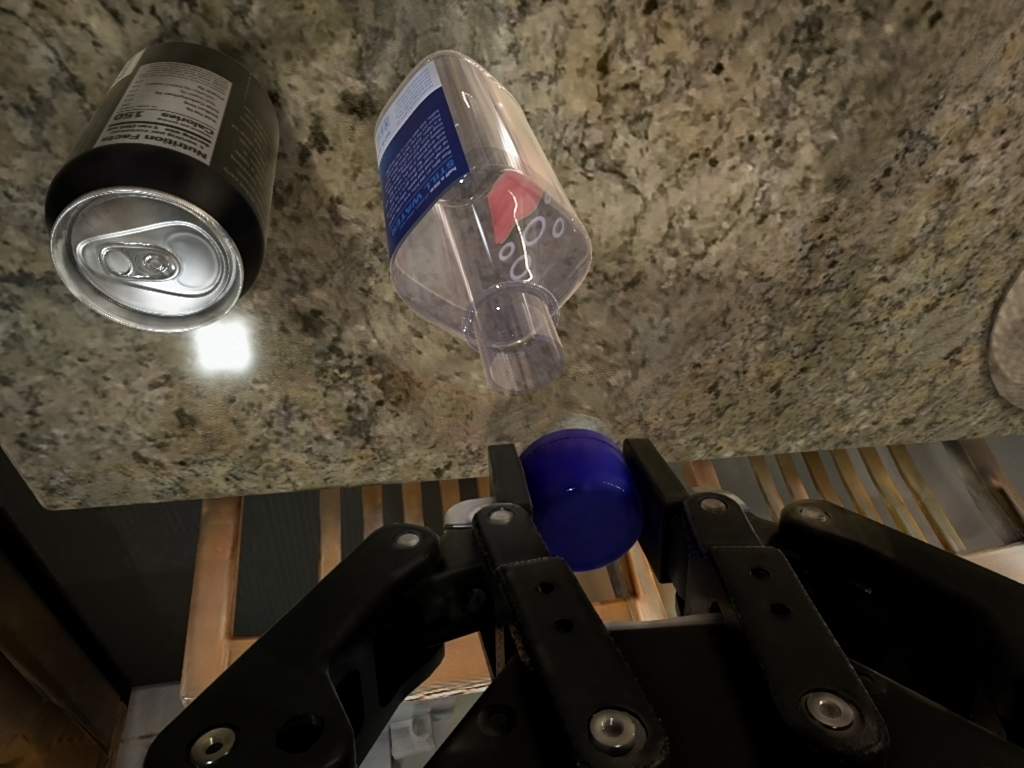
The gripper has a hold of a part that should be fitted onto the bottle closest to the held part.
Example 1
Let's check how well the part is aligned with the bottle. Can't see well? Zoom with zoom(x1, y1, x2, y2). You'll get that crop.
zoom(370, 290, 720, 640)
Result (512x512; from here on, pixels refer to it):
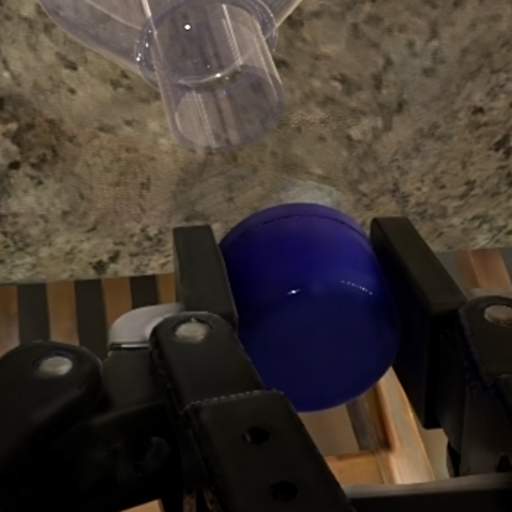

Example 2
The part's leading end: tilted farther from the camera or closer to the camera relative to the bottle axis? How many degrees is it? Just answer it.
16.4 degrees farther

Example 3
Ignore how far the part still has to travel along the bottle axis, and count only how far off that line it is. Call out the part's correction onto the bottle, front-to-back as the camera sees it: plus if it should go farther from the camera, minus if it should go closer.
-7 mm

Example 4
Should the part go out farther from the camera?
No
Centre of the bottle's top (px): (226, 110)
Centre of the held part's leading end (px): (290, 271)
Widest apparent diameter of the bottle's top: 121 px
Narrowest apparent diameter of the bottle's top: 84 px
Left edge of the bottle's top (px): (168, 129)
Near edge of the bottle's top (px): (212, 68)
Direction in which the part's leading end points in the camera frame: [-0.10, -0.50, 0.86]
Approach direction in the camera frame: [-0.20, -0.70, 0.68]
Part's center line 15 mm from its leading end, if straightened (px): (313, 340)
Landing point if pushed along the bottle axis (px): (244, 129)
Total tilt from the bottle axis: 16.5 degrees
